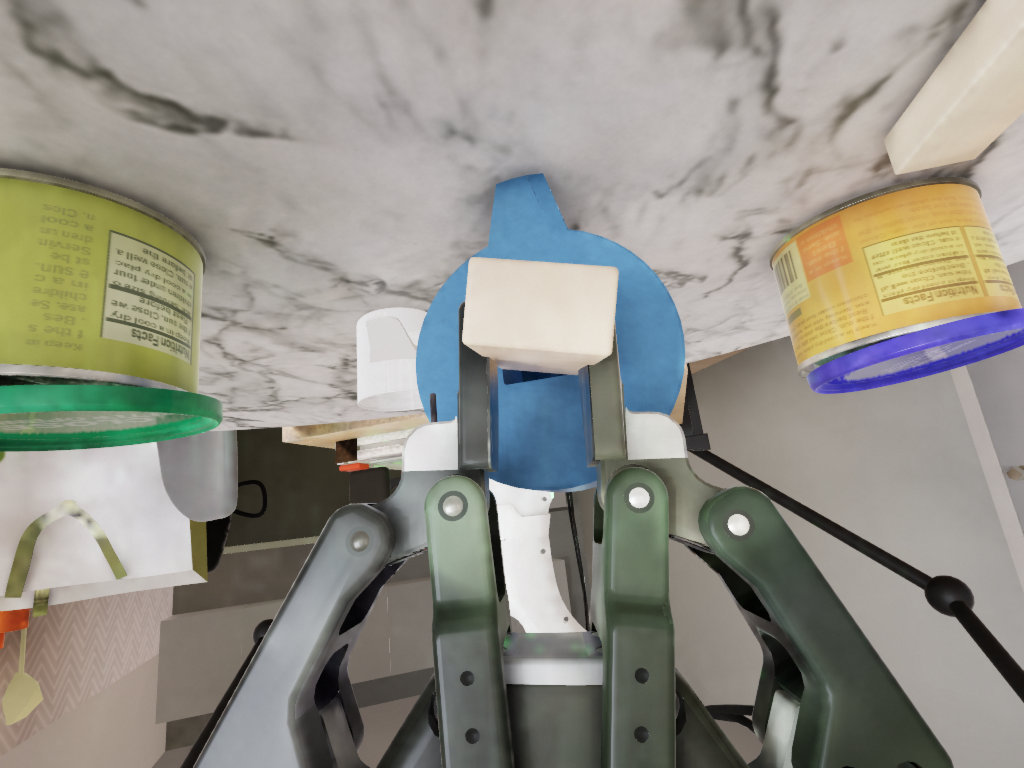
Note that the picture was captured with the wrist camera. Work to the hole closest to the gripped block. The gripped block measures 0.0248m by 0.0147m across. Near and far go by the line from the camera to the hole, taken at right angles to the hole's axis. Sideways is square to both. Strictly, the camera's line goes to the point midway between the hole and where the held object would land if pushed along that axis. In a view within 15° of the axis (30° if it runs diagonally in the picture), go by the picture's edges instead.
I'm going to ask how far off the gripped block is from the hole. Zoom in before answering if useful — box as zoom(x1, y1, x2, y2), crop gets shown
zoom(350, 80, 730, 460)
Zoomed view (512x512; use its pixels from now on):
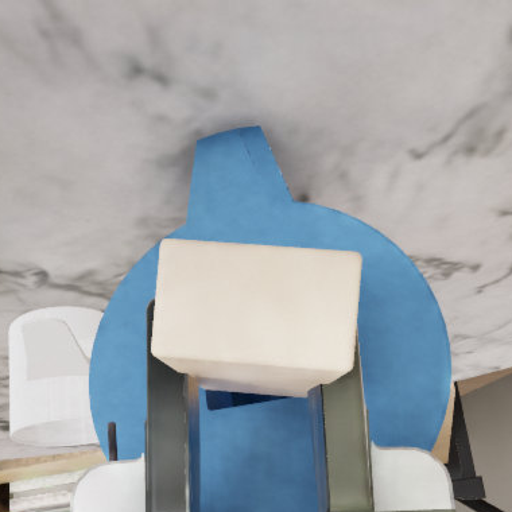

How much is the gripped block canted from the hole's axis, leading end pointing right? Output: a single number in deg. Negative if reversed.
-2

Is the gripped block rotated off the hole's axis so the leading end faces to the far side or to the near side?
far side

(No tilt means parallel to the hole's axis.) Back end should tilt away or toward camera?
away

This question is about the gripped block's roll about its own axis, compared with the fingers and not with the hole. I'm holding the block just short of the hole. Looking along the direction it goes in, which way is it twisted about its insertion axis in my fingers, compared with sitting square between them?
Clockwise

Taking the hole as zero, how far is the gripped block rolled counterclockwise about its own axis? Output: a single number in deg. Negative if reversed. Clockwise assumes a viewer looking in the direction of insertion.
-13

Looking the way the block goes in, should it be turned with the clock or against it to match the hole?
Against it
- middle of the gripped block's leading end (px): [257, 362]
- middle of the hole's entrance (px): [260, 366]
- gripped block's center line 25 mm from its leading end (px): [257, 350]
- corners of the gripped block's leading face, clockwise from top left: [206, 326], [314, 334], [308, 398], [201, 389]
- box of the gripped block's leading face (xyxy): [201, 326, 314, 398]
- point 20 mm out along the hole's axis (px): [246, 339]
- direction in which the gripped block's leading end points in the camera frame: [0.06, 0.03, 1.00]
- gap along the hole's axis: 3.7 mm
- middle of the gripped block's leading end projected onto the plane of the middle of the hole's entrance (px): [259, 366]
